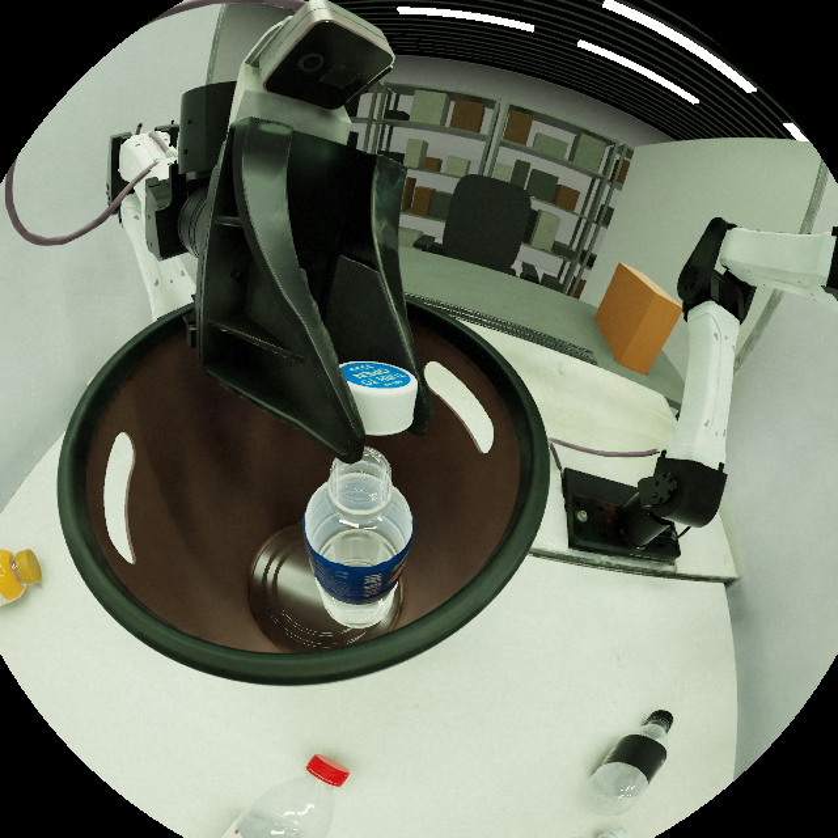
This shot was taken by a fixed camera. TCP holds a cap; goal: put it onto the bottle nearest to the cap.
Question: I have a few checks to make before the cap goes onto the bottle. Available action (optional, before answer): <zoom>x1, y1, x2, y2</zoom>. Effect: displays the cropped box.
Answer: <zoom>280, 350, 470, 540</zoom>
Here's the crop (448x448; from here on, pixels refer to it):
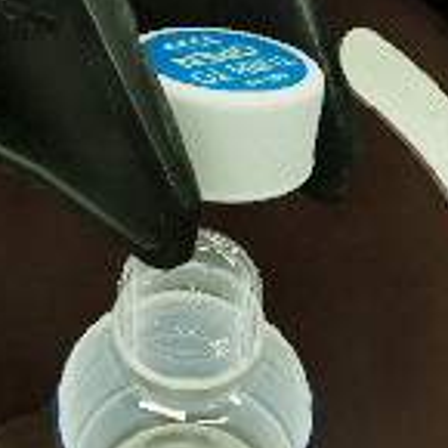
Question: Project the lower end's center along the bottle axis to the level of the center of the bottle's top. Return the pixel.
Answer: (198, 280)
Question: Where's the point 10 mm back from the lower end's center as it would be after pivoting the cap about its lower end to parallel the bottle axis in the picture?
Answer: (217, 99)
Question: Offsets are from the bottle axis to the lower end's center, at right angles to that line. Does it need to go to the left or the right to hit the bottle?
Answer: left
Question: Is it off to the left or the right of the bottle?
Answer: right
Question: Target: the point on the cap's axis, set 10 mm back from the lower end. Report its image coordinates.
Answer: (219, 89)
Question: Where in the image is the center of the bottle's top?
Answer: (190, 276)
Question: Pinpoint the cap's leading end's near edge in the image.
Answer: (207, 202)
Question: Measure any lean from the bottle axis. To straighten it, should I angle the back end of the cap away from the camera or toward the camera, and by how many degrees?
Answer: Toward the camera, 17 degrees
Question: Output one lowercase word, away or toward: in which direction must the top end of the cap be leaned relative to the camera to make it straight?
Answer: toward
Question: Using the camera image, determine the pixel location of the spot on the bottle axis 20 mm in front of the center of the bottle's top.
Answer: (196, 203)
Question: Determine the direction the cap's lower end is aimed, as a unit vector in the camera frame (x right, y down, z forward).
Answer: [-0.17, 0.88, 0.44]
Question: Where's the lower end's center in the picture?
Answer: (211, 150)
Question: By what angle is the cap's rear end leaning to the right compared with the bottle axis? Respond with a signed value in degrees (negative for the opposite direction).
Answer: 1
